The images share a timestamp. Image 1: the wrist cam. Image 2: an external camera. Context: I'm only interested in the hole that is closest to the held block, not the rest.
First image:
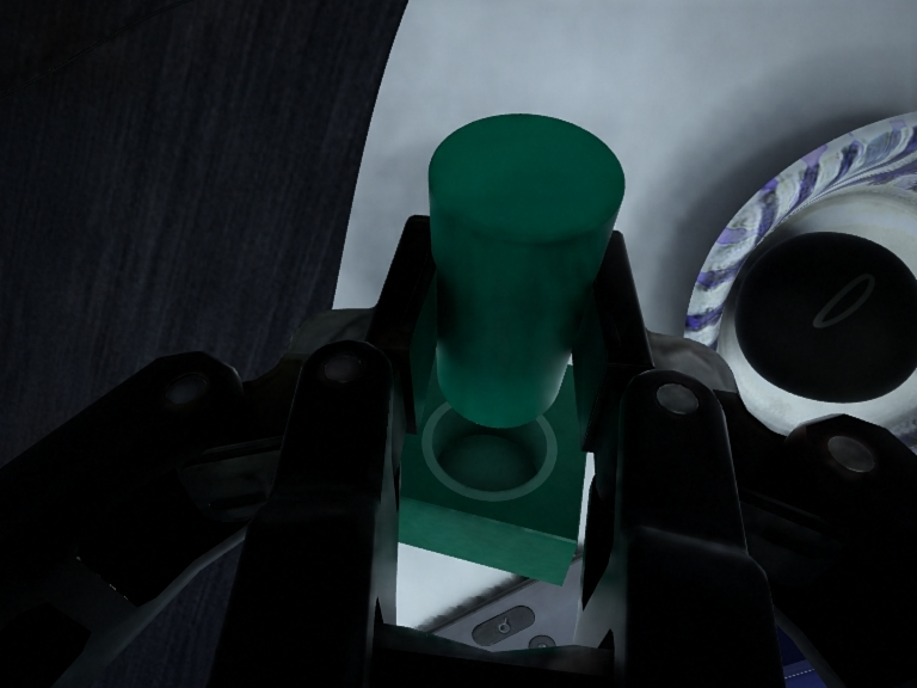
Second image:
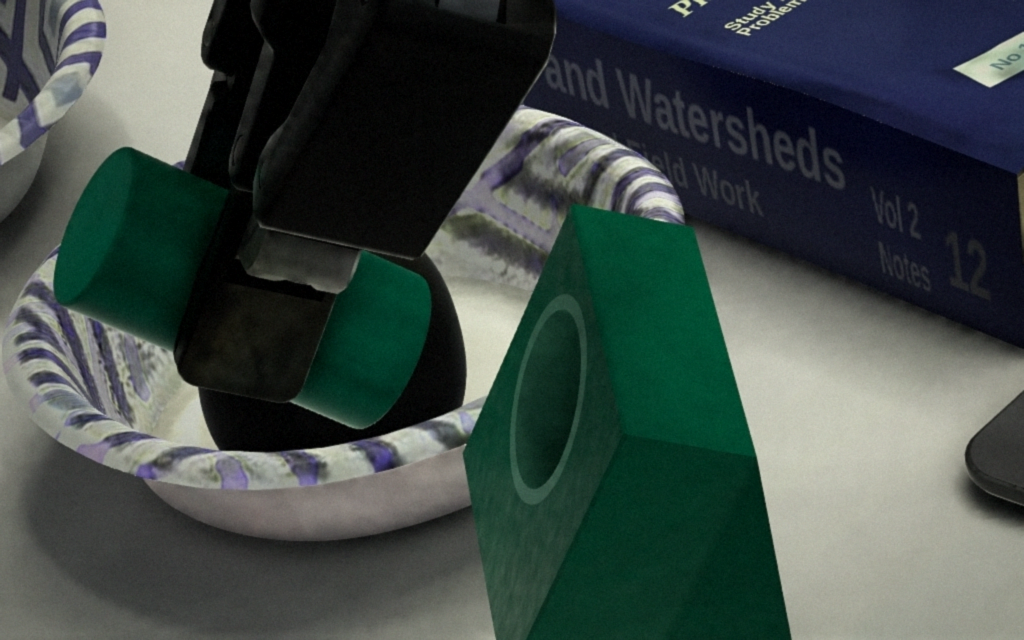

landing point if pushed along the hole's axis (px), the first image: [489, 451]
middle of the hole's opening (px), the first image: [489, 441]
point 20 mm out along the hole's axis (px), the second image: [440, 380]
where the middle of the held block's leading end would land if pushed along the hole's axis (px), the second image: [553, 381]
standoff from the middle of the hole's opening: 31 mm
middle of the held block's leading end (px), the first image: [498, 372]
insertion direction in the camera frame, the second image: [0.94, 0.17, 0.31]
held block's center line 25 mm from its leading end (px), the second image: [263, 298]
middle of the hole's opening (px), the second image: [547, 399]
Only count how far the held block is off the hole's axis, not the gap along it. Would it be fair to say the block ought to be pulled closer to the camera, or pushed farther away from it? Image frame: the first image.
pushed
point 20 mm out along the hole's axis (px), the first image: [494, 392]
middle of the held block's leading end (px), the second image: [388, 352]
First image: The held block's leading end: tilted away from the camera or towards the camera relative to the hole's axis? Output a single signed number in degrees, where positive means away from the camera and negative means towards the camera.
14
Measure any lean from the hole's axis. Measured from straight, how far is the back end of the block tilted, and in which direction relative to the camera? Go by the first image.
14°, toward the camera
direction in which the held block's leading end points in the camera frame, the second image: [0.84, 0.37, 0.40]
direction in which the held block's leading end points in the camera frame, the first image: [-0.01, 0.56, 0.83]
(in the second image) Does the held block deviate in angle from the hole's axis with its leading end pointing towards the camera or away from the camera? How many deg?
7 deg away
